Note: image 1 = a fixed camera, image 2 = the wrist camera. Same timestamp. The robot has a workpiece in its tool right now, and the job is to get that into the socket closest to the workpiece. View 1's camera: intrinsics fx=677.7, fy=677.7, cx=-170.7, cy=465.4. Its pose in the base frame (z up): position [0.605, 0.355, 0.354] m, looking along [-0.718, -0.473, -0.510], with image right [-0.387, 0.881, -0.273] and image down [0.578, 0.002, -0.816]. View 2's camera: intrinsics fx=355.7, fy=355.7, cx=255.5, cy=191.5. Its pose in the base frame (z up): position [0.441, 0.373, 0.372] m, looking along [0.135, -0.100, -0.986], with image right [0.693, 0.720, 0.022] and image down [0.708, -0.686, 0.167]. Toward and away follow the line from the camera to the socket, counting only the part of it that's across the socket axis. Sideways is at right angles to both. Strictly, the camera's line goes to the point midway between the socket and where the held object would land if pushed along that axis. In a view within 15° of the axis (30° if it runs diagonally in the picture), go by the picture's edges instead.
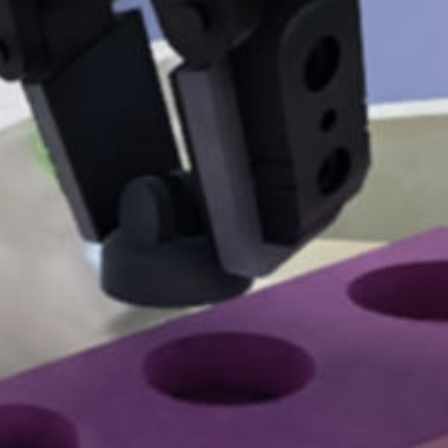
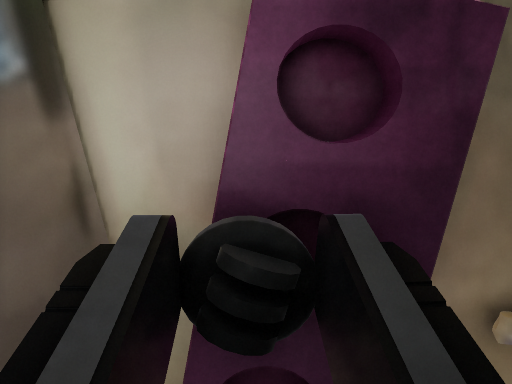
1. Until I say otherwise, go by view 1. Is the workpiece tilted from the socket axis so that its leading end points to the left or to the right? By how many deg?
4 degrees left
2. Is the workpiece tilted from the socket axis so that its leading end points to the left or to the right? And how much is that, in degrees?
4 degrees left
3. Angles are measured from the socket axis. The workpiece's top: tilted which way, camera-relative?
Away from the camera.
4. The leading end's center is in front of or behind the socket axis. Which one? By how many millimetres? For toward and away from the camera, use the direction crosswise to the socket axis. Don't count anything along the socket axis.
11 mm behind
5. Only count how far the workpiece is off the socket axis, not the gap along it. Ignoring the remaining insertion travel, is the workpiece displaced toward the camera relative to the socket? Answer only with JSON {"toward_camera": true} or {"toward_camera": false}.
{"toward_camera": false}
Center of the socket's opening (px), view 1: (222, 365)
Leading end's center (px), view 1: (173, 284)
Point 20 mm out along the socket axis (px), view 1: (225, 262)
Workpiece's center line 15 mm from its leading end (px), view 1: (178, 205)
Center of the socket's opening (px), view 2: (300, 260)
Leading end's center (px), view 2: (247, 272)
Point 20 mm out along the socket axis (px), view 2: (314, 295)
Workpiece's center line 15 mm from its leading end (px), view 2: (248, 298)
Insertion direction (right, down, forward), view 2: [-0.02, -0.17, 0.99]
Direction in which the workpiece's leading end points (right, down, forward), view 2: [-0.03, -0.08, 1.00]
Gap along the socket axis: 13 mm
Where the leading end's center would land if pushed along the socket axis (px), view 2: (247, 253)
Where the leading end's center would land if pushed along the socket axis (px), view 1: (174, 343)
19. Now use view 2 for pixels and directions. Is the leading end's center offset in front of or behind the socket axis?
In front
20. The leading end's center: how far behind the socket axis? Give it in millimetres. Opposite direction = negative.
-5
